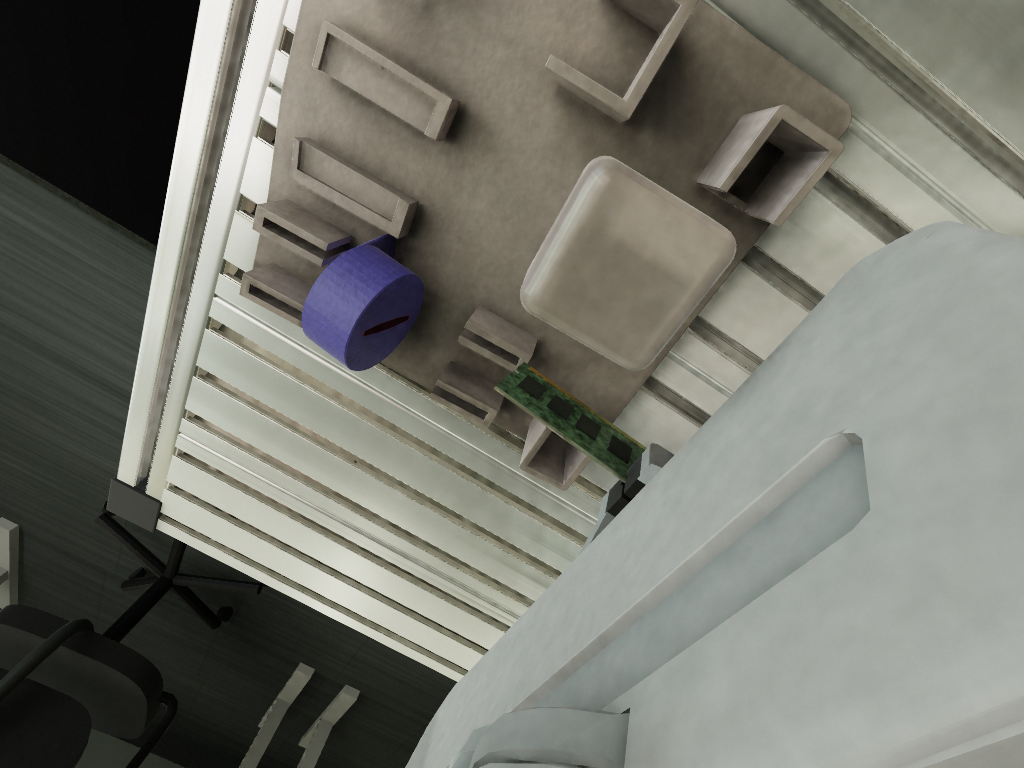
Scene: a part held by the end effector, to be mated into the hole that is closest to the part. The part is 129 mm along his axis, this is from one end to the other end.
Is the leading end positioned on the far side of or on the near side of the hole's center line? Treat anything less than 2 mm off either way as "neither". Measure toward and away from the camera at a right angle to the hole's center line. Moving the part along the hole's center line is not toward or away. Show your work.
Leading end at (509, 374), hole at (387, 324)
Gap along the axis ≈ 61.8 mm
Pushed straight in, it lands at (389, 288)
Its miss has a component of 19.8 px to the near side
Scale that way ≈ 1.0 px/mm
Offset = 19.8 / 1.0 = 19.8 mm
Answer: near side
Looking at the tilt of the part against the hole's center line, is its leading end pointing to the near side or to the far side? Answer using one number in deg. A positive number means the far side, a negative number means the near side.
0
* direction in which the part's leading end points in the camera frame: [-0.81, -0.58, 0.11]
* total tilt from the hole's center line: 0°
